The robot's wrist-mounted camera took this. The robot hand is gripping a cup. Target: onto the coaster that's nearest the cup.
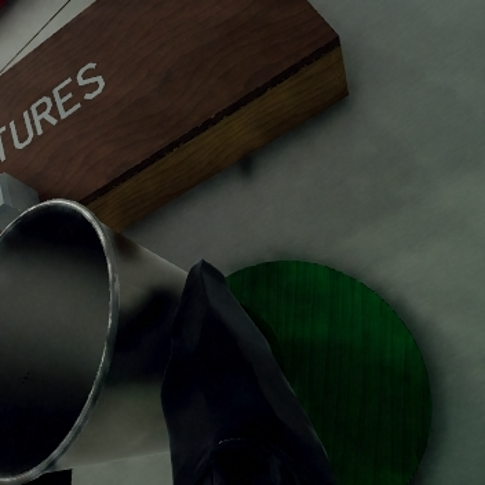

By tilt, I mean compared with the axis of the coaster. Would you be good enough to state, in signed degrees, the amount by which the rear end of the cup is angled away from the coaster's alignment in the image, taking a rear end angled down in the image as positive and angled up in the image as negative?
-3°

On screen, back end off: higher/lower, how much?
Higher, 3°

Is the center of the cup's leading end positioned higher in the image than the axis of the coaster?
Yes

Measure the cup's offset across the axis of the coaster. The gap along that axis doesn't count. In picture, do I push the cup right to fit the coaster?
Yes

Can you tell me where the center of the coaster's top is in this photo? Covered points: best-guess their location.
[283, 380]

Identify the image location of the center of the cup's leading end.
[224, 369]

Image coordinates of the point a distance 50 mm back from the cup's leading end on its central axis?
[120, 348]

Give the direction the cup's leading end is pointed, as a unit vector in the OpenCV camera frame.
[0.68, 0.33, 0.65]

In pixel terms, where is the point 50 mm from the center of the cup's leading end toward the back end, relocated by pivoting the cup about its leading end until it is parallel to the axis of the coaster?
[161, 356]

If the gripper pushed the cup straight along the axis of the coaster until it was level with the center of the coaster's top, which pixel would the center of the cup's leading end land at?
[236, 371]
